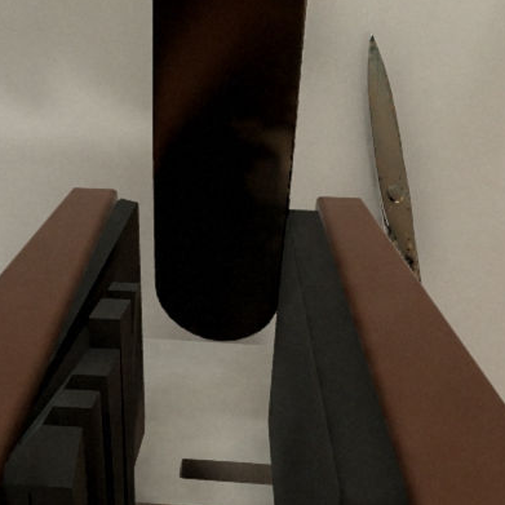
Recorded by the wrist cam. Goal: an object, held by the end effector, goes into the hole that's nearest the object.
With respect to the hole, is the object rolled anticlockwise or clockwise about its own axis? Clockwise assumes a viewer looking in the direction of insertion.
Clockwise
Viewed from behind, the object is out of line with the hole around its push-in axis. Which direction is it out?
Clockwise
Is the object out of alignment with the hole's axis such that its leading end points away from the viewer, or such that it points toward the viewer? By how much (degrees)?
14° away
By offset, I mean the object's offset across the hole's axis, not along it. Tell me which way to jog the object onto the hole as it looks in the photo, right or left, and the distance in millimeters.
Right, 3.7 millimeters
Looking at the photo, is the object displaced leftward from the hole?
Yes
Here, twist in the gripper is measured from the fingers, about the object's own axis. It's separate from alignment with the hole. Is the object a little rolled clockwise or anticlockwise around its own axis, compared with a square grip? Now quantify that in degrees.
9° clockwise
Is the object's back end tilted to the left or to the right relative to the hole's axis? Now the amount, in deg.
0°
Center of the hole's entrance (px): (242, 472)
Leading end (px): (215, 333)
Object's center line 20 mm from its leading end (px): (223, 162)
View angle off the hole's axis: 52°
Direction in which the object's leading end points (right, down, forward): [-0.03, 0.84, 0.55]
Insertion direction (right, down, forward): [-0.04, 0.94, 0.33]
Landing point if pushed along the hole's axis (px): (209, 471)
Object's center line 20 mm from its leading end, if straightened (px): (224, 144)
